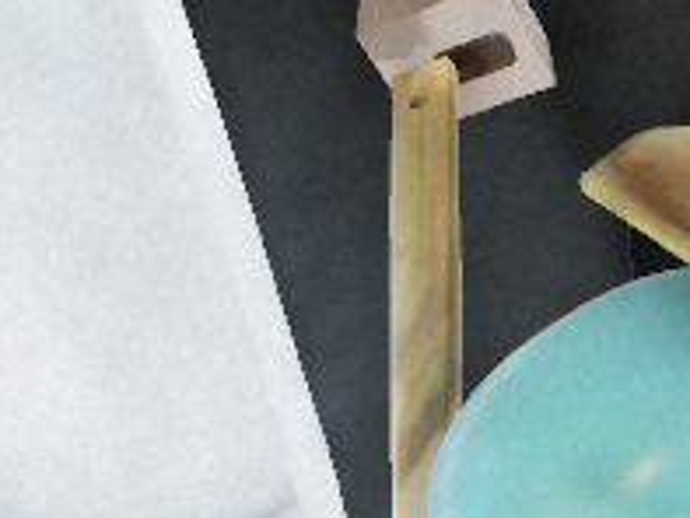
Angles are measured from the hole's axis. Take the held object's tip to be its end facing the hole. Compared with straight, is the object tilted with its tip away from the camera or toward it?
It's tilted with its tip toward the camera.
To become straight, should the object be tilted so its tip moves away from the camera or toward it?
It should be tilted so its tip moves away from the camera.
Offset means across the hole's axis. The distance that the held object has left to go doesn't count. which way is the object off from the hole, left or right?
left
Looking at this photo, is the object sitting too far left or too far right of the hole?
It's sitting too far left.
